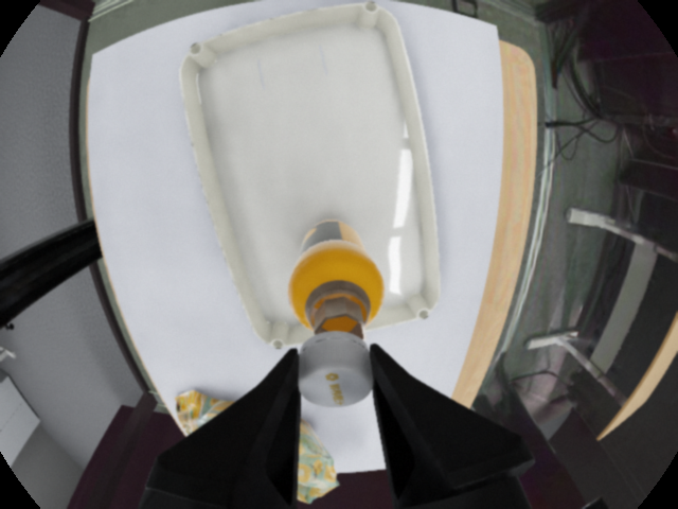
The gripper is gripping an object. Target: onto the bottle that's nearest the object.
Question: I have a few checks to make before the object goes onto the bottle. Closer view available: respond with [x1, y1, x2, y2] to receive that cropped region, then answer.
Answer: [250, 290, 380, 420]
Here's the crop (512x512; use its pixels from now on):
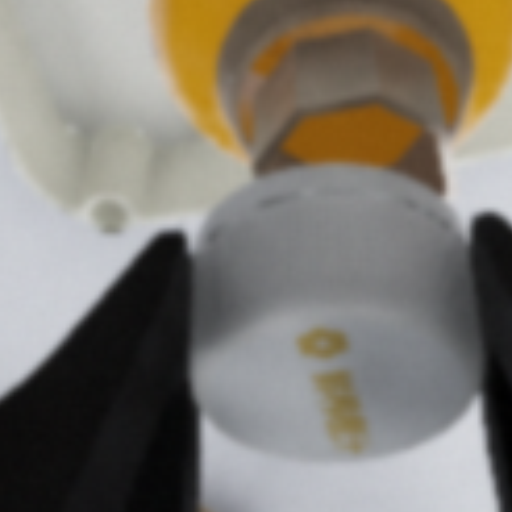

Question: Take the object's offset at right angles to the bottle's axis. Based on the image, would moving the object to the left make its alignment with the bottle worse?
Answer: Yes

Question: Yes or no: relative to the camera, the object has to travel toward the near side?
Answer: Yes

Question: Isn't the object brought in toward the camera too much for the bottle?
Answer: No

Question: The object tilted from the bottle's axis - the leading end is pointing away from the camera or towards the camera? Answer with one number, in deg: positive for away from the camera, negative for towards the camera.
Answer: -7

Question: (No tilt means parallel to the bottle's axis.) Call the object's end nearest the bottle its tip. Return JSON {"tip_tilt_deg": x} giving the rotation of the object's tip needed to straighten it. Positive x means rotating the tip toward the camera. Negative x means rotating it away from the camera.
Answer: {"tip_tilt_deg": -7}

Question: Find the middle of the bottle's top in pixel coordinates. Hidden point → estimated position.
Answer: (356, 181)

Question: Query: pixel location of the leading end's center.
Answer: (330, 258)

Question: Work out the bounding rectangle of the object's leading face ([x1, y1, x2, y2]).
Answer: [192, 161, 467, 339]

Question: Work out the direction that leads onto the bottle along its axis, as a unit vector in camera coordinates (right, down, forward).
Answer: [-0.06, -0.35, 0.94]

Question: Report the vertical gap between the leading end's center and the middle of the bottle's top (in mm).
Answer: 12.1 mm

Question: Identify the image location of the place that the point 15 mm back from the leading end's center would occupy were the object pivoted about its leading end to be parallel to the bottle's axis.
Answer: (337, 353)

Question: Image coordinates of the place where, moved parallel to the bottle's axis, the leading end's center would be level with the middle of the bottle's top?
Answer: (326, 194)
